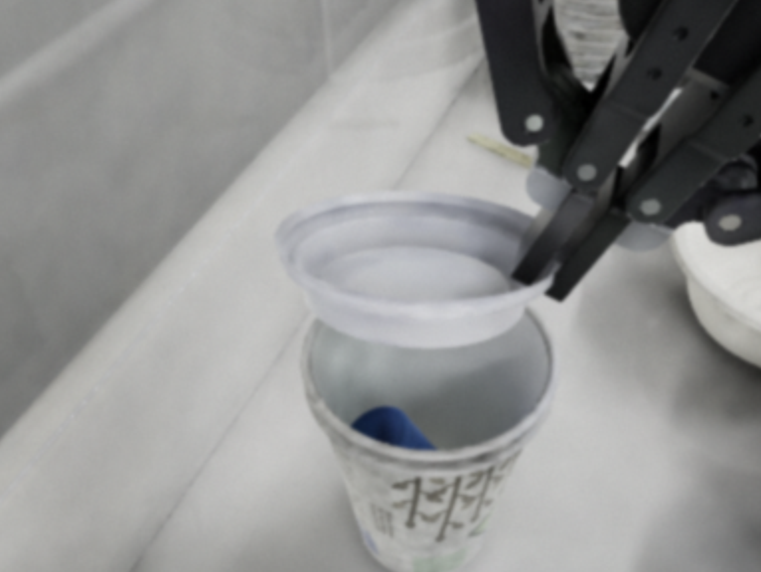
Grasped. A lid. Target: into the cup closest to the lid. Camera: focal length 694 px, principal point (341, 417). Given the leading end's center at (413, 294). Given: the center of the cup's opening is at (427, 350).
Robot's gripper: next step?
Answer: Swing the lid's back end 3 degrees to the left and 17 degrees toward the viewer, pivoting on its leading end. Shift the lid 5.5 mm to the right and 8.2 mm toward the viewer. Then push it straight in.
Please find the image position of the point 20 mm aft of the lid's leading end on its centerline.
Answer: (418, 237)
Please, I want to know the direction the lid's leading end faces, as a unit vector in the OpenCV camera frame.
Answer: [-0.02, 0.81, 0.58]
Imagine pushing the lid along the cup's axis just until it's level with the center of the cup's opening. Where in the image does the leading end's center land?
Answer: (412, 333)
